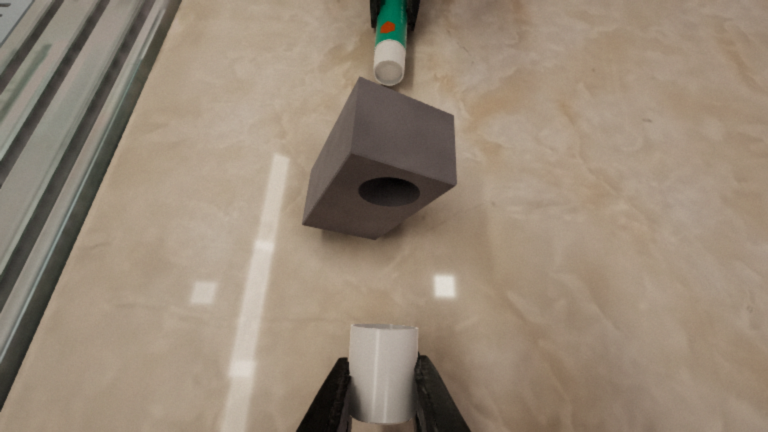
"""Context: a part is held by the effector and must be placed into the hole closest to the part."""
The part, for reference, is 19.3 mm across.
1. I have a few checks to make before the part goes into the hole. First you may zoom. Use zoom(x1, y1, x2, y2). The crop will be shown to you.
zoom(230, 92, 570, 432)
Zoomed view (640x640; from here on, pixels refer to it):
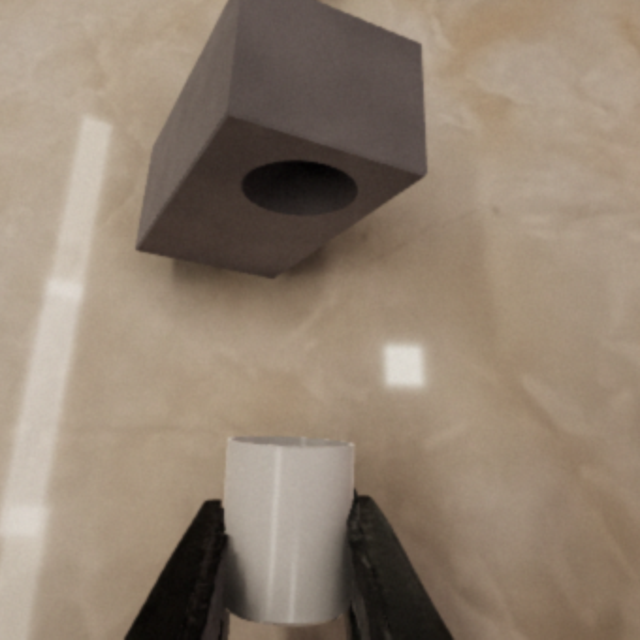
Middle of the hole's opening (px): [299, 190]
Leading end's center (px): [290, 441]
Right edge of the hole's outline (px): [357, 193]
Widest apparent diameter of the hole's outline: 117 px
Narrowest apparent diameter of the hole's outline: 55 px
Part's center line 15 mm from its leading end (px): [286, 549]
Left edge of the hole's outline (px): [241, 187]
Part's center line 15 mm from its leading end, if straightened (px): [285, 551]
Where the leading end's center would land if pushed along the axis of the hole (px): [303, 194]
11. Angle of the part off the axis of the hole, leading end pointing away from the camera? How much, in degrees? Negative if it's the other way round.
-8
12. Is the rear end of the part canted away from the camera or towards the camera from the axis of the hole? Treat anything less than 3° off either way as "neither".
Away
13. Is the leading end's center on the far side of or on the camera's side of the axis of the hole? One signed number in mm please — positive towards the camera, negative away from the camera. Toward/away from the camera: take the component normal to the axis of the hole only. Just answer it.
-1.5
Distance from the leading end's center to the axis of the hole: 1.7 mm
